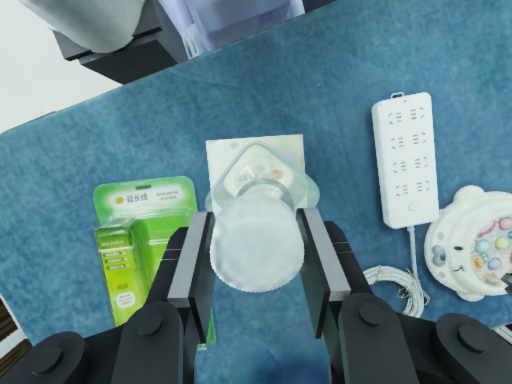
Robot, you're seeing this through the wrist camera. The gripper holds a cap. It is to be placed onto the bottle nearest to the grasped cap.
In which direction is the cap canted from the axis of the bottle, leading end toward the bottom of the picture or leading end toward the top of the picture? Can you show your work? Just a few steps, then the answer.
Leading end at [255, 229]
10 mm back along its center line: [256, 245]
If it were straight, that would be at [256, 238]
The difference has a component of 7.2 px toward the bottom of the picture
At about 2.68 px/mm, that's 7.2 / 2.68 = 2.7 mm
Its tail end leans asin(2.7 / 10) = 16° that way, so its leading end points toward the top of the picture
Answer: up

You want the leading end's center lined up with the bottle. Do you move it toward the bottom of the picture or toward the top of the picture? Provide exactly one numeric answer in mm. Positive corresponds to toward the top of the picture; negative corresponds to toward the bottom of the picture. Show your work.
Leading end at [255, 229], bottle at [264, 208]
Gap along the axis ≈ 35.1 mm
Pushed straight on, it lands at [254, 208]
Its miss has a component of 0.1 px toward the top of the picture
Scale that way ≈ 1.85 px/mm
Offset = 0.1 / 1.85 = 0.1 mm
Answer: -0.1
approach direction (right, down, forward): [-0.01, -0.17, 0.98]
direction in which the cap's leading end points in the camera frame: [-0.03, -0.43, 0.90]
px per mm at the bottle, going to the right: 1.9
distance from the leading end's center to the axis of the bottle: 4.8 mm
